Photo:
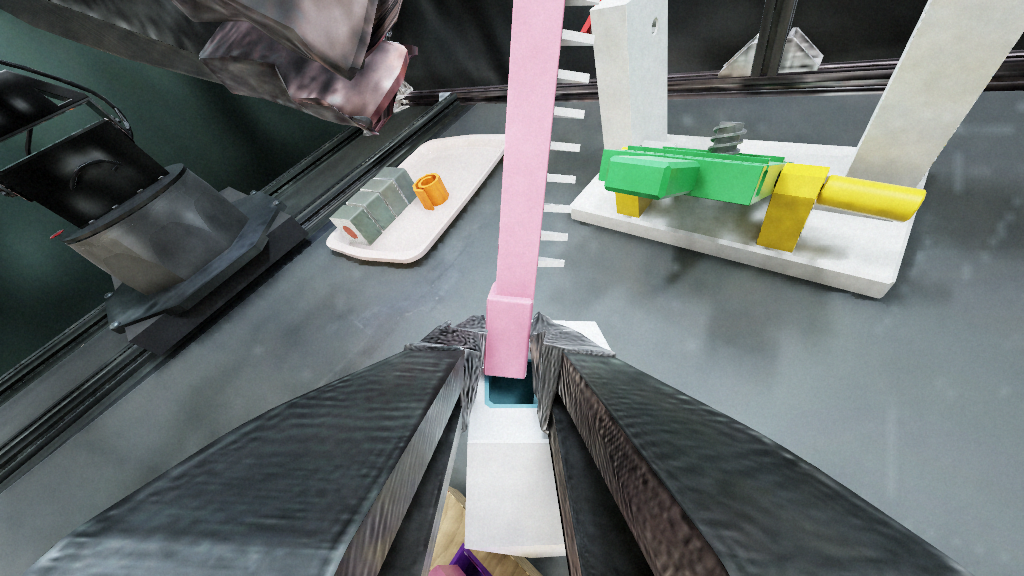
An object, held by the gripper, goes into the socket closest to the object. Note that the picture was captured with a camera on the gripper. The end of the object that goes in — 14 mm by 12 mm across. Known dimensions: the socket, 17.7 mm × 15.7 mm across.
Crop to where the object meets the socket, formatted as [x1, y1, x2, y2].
[410, 220, 660, 470]
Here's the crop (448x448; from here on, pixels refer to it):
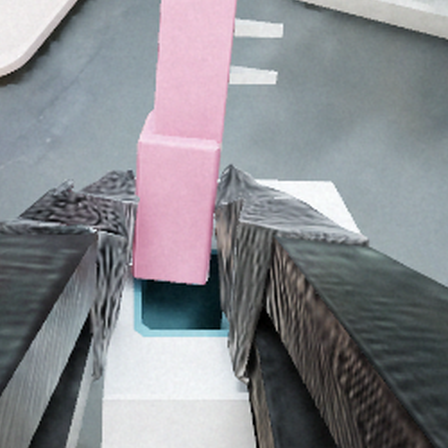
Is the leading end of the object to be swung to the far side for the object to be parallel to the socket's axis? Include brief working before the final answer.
If it were straight, the object would be seen about 51° from end-on
It's seen about 56° from end-on
Its rear end leans 56 - 51 = 5° to the far side, so its leading end points to the near side
Final answer: yes
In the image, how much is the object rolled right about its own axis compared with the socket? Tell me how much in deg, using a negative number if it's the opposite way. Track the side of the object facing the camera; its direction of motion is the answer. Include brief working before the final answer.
Across its leading end, its midline runs from [136, 256] to [208, 263]
Matched to the socket, that would run from [136, 259] to [208, 260]
So it's rolled about 9° left
Final answer: -9
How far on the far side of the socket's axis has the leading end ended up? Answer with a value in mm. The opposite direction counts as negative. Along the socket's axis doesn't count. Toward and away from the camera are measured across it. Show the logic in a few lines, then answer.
Leading end at [172, 259], socket at [189, 288]
Gap along the axis ≈ 3.1 mm
Pushed straight in, it lands at [171, 274]
Its miss has a component of 12.5 px to the far side
Scale that way ≈ 4.1 px/mm
Offset = 12.5 / 4.1 = 3.0 mm
Final answer: 3.0
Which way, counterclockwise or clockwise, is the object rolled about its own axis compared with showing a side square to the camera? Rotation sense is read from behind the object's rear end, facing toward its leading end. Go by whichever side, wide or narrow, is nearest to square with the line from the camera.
clockwise
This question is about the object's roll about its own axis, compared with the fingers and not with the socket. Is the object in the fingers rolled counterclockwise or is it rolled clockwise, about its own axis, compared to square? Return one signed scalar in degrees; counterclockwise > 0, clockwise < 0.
-5
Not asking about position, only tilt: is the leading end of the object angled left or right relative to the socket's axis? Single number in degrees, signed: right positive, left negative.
1
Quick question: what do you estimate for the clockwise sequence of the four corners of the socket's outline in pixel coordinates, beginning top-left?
[140, 253], [229, 254], [246, 330], [141, 329]
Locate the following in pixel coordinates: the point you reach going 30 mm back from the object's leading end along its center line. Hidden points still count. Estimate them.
[186, 87]
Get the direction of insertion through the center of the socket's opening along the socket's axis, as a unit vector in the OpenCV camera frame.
[-0.08, 0.89, 0.44]
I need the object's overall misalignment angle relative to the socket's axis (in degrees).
5 degrees
